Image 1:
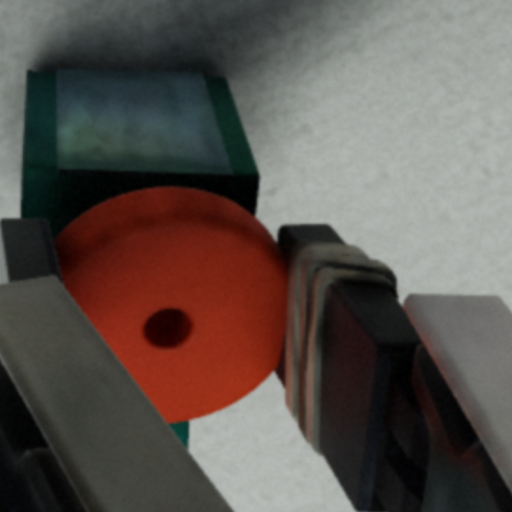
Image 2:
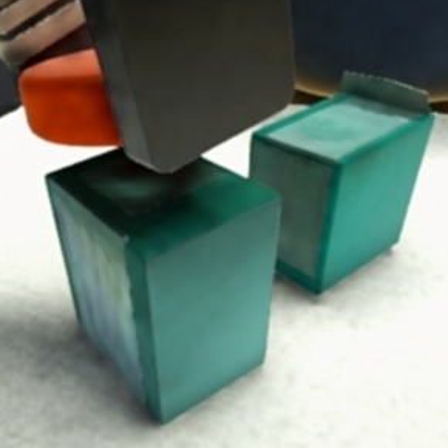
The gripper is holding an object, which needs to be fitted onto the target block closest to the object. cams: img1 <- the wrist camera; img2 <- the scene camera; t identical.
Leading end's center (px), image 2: x=141, y=115
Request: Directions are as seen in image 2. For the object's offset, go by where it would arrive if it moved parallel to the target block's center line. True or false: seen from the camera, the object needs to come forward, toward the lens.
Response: True
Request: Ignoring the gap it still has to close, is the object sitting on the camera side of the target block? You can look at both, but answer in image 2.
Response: No
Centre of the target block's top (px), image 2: x=149, y=178
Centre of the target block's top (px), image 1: x=136, y=246
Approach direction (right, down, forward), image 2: [0.13, 0.79, 0.60]
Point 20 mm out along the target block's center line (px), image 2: x=138, y=54
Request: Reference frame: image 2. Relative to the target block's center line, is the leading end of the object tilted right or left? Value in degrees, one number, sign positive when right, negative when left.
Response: +1
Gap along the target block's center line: 10.1 mm
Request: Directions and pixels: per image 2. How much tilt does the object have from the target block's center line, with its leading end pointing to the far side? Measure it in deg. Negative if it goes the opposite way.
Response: -7
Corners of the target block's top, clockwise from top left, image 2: x=38, y=170, x=154, y=128, x=283, y=188, x=140, y=255
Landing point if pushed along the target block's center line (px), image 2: x=146, y=171
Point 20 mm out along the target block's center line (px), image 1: x=145, y=322
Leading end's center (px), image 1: x=155, y=289
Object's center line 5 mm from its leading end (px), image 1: x=162, y=310
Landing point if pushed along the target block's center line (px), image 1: x=150, y=253
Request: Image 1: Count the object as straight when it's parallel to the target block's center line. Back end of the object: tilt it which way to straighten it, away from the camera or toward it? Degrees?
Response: Toward the camera, 4°
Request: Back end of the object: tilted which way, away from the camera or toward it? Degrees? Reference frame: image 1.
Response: Away from the camera, 4°
